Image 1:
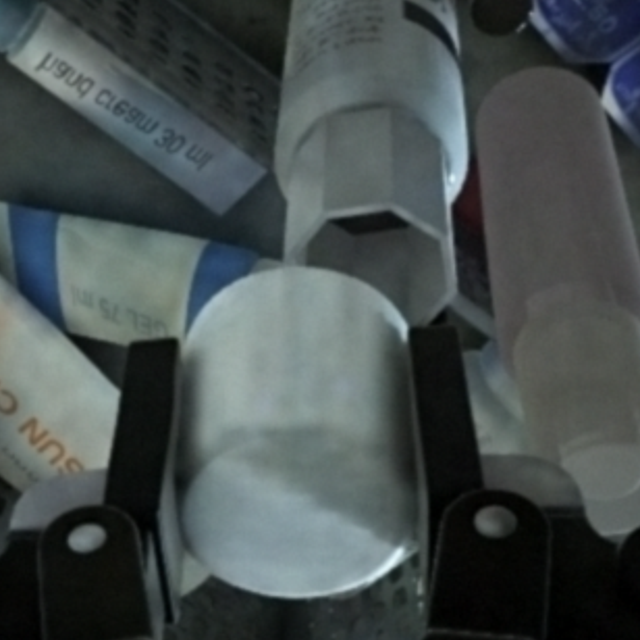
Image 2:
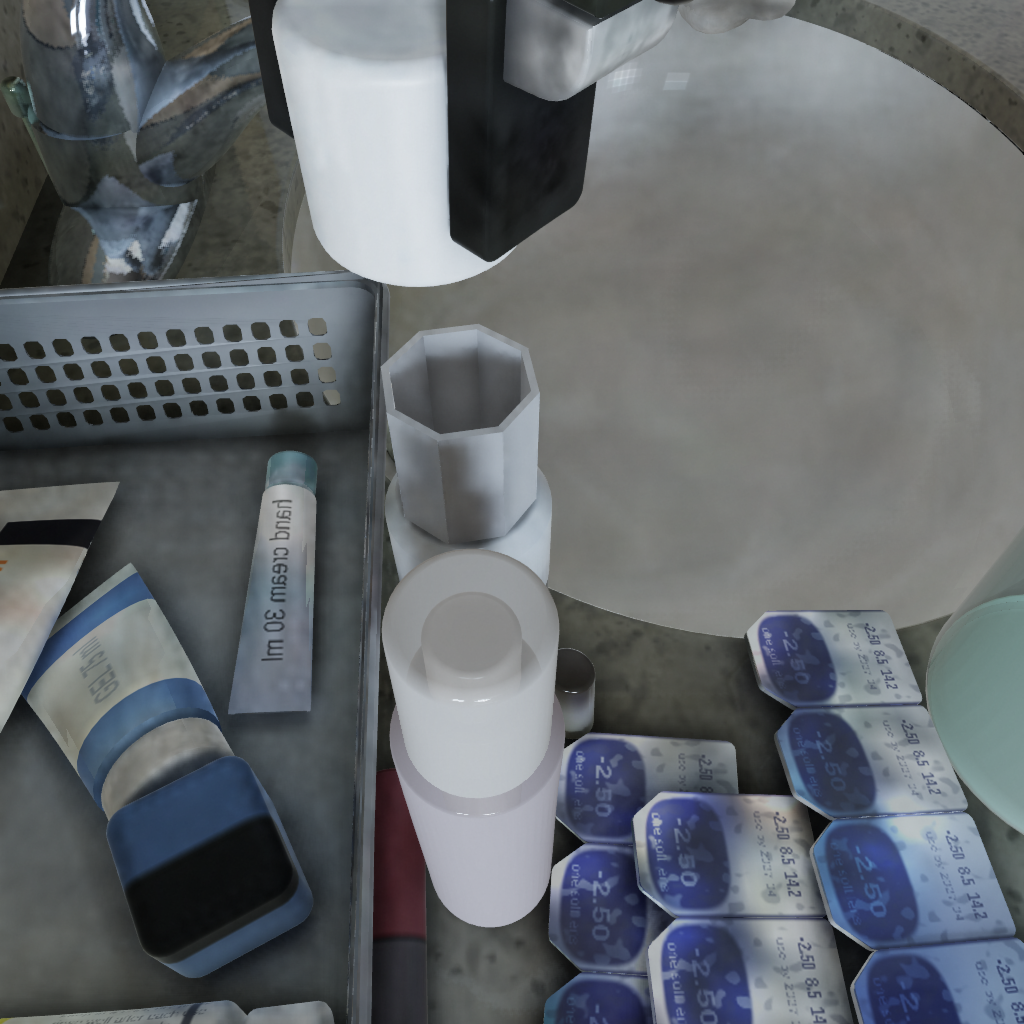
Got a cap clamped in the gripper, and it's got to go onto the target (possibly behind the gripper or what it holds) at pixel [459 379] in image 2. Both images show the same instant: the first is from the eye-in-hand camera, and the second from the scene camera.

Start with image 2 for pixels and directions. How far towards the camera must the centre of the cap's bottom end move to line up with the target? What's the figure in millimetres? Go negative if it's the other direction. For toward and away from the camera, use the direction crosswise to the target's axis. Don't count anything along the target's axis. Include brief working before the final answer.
Image 2: leading end at x=422, y=219, target at x=459, y=379
Image 1: leading end at x=299, y=355, target at x=370, y=276
Let g be the gap along the axis, d the offset away from image 2's camera, and s the offset to the right in image 2
s ≈ -3.9 mm
In image 2 it looks 25.6 mm out along the axis: 0.69 g + 0.72 d + 0.01 s = 25.6
In image 1 it looks 11.7 mm out along the axis: 0.57 g - 0.53 d - 0.63 s = 11.7
Solving: g = 26.1 mm, d = 10.6 mm
Final answer: 10.6
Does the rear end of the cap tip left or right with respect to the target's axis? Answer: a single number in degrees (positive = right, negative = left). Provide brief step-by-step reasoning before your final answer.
Leading end at x=422, y=219
30 mm back along its center line: x=404, y=32
If it were straight, that would be at x=404, y=30
The difference has a component of 0.4 px right
At about 7.54 px/mm, that's 0.4 / 7.54 = 0.1 mm
Its rear end leans asin(0.1 / 30) = 0° that way
Final answer: 0
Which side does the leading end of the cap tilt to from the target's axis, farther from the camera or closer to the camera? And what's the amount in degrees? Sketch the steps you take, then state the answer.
Leading end at x=422, y=219
30 mm back along its center line: x=404, y=32
If it were straight, that would be at x=404, y=30
The difference has a component of 2.7 px closer to the camera
At about 3.8 px/mm, that's 2.7 / 3.8 = 0.7 mm
Its rear end leans asin(0.7 / 30) = 1° that way, so its leading end points farther from the camera
Final answer: Farther, 1°
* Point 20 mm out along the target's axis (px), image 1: x=370, y=350
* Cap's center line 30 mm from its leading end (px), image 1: x=295, y=495
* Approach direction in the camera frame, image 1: [0.10, -0.59, 0.80]
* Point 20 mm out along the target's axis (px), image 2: x=453, y=291
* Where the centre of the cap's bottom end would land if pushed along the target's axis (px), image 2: x=434, y=339
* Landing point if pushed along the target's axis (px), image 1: x=305, y=257
